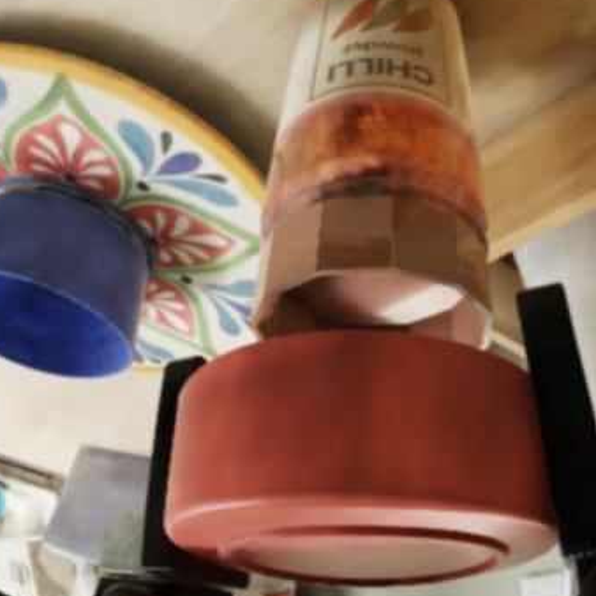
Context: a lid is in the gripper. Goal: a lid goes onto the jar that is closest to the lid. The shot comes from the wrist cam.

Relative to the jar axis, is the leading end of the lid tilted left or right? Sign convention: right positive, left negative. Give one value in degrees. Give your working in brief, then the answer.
Leading end at (364, 432)
20 mm back along its center line: (363, 562)
If it were straight, that would be at (363, 563)
The difference has a component of 0.7 px right
At about 7.2 px/mm, that's 0.7 / 7.2 = 0.1 mm
Its rear end leans asin(0.1 / 20) = 0° that way
=> 0
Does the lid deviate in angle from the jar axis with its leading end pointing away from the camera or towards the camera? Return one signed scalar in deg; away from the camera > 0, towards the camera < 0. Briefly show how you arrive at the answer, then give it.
If it were straight, the lid would be seen about 72° from end-on
It's seen about 66° from end-on
Its rear end leans 72 - 66 = 6° towards the camera, so its leading end points away from the camera
=> +6
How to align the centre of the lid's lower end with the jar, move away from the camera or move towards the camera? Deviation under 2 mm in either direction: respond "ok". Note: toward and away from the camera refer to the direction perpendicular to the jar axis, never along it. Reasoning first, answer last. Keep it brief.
Leading end at (364, 432), jar at (372, 336)
Gap along the axis ≈ 27.1 mm
Pushed straight on, it lands at (368, 283)
Its miss has a component of 52.9 px towards the camera
Scale that way ≈ 2.69 px/mm
Offset = 52.9 / 2.69 = 19.7 mm
=> away
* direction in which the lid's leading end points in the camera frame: [-0.02, -0.78, 0.63]
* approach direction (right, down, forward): [-0.01, -0.83, 0.55]
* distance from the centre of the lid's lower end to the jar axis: 19.7 mm
